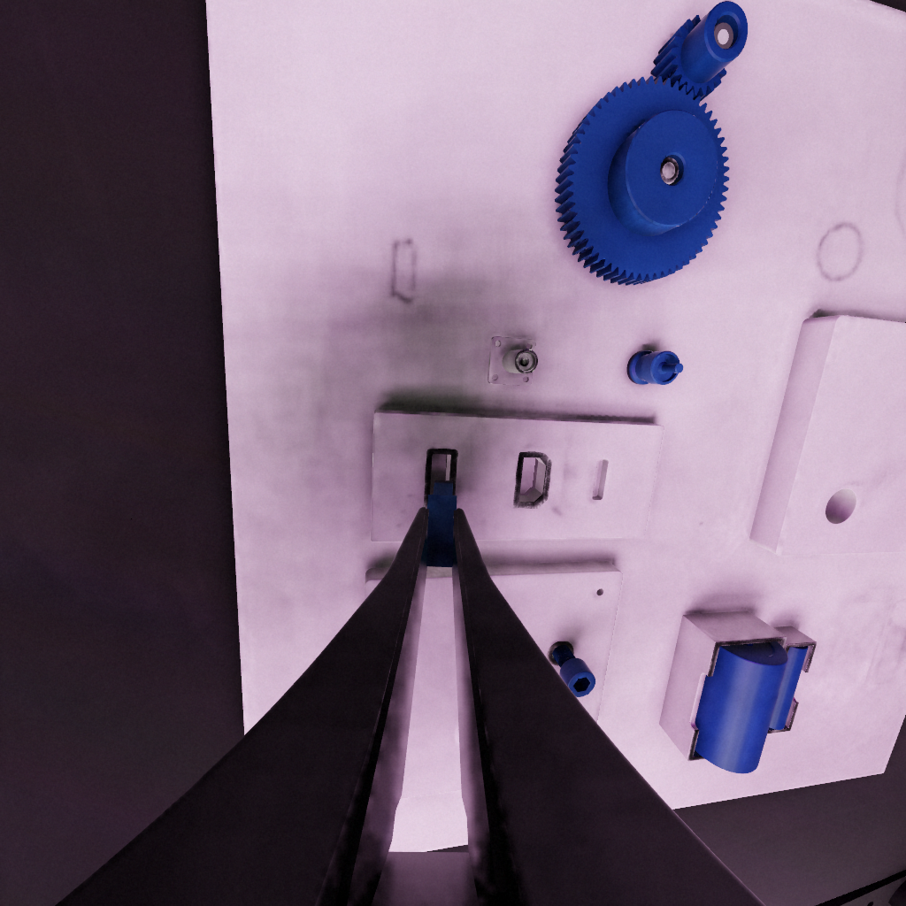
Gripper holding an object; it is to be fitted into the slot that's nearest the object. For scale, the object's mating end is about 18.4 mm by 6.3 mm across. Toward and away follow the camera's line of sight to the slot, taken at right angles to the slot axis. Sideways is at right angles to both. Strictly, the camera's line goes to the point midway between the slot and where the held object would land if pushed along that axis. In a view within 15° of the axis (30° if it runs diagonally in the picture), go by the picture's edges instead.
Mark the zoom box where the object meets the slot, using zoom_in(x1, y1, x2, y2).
zoom_in(350, 410, 530, 590)
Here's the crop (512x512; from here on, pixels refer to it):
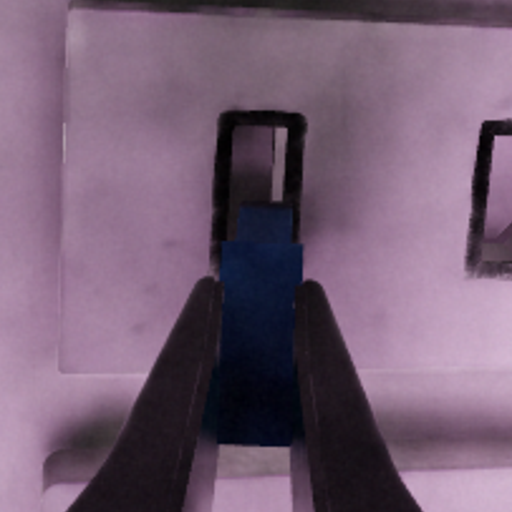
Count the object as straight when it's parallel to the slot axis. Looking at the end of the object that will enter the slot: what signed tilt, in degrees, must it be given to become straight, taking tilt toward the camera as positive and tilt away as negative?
-8.5°
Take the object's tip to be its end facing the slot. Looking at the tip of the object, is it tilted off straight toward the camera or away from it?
Toward
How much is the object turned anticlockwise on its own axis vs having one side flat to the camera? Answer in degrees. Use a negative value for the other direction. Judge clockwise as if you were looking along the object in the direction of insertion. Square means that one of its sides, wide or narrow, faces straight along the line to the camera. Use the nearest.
+2.1
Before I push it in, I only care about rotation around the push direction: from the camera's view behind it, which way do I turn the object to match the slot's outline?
Clockwise
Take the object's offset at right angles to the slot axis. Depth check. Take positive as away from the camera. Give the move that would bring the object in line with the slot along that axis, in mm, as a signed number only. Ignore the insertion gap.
-5
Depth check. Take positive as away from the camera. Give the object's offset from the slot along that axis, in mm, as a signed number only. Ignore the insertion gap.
+5
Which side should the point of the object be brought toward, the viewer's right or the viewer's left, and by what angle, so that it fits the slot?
The viewer's left, 16.2°
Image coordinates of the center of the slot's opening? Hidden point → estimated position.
[256, 197]
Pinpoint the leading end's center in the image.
[264, 264]
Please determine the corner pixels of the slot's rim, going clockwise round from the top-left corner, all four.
[232, 125], [289, 126], [279, 266], [224, 266]
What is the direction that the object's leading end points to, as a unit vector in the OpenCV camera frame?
[0.02, -0.46, 0.89]
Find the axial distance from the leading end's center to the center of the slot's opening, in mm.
10 mm
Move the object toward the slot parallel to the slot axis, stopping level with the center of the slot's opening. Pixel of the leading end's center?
[252, 239]
